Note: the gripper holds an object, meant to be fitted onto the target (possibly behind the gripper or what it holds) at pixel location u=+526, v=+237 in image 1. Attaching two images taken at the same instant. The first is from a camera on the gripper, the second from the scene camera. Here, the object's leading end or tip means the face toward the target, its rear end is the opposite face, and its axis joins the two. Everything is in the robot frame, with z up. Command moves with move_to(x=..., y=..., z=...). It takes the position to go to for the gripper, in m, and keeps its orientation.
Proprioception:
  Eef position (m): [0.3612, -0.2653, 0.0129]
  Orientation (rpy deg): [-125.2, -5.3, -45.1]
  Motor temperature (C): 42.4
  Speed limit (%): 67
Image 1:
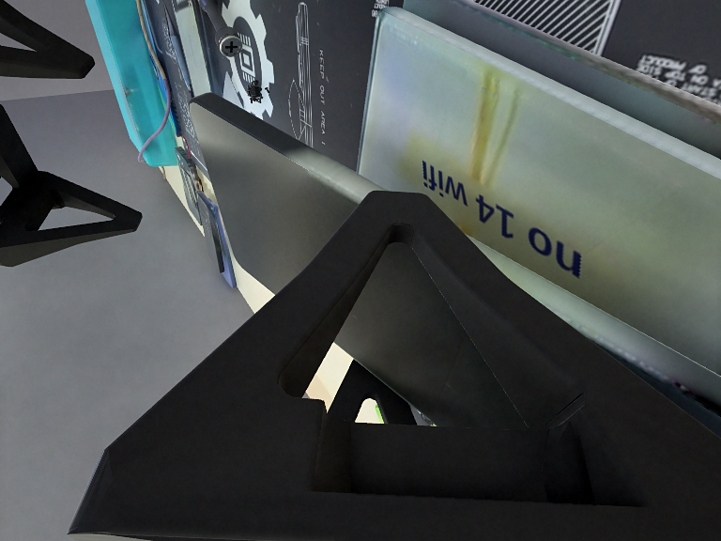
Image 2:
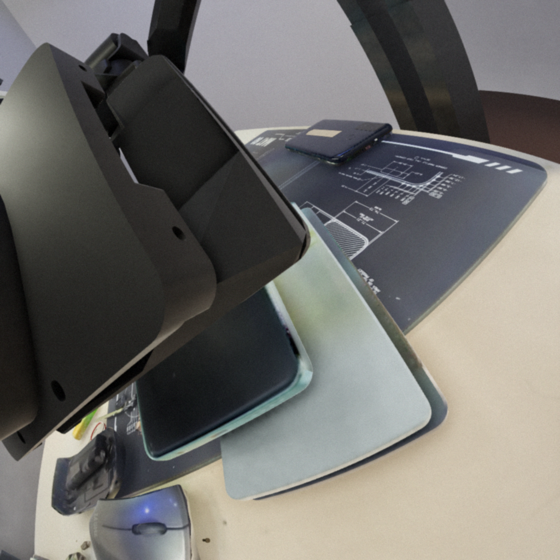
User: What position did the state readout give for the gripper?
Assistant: [0.3612, -0.2653, 0.0129]
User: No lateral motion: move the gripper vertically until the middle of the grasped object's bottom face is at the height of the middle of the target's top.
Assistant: move_to(x=0.3612, y=-0.2653, z=-0.0153)
